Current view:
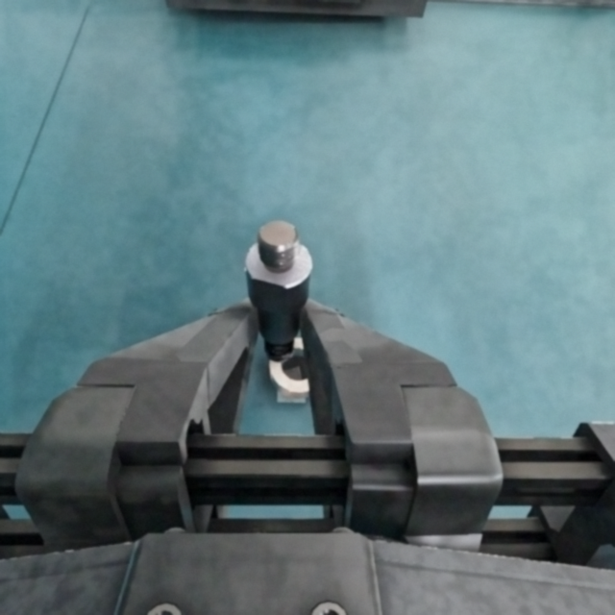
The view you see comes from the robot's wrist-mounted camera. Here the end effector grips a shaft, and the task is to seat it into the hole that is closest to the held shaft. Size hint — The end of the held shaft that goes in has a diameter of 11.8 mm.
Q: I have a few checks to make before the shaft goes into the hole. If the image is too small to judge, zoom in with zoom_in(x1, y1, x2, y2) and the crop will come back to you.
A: zoom_in(210, 280, 340, 410)
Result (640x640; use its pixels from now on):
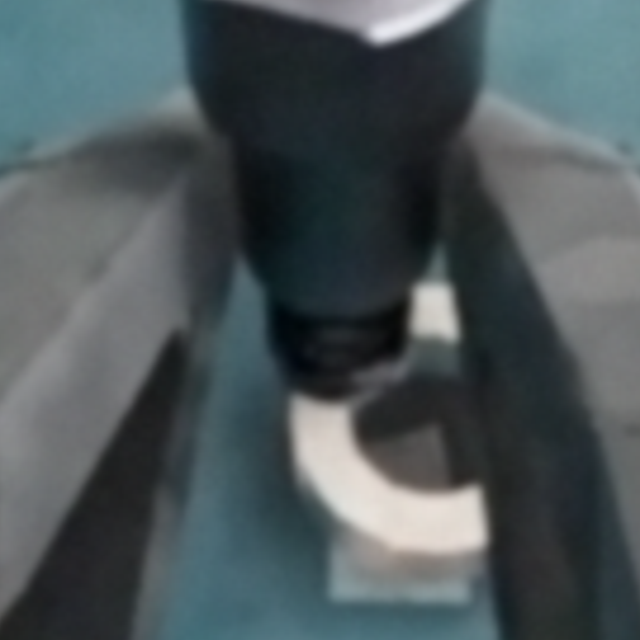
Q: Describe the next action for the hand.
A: Swing the shaft's upper end 6 degrees to the near side, pivoting on its bottom. Shift the shaft 0.008 m right and 0.001 m to the far side. Then push it straight in.
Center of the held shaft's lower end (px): (341, 353)
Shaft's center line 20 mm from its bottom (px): (340, 222)
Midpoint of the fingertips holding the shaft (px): (341, 141)
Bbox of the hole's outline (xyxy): [347, 334, 520, 496]
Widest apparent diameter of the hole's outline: 174 px
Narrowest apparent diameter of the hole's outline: 160 px
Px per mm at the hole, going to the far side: 10.5
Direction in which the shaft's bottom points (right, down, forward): [-0.05, 0.57, 0.82]
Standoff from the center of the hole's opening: 0.017 m
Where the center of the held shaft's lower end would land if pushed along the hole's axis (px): (343, 426)
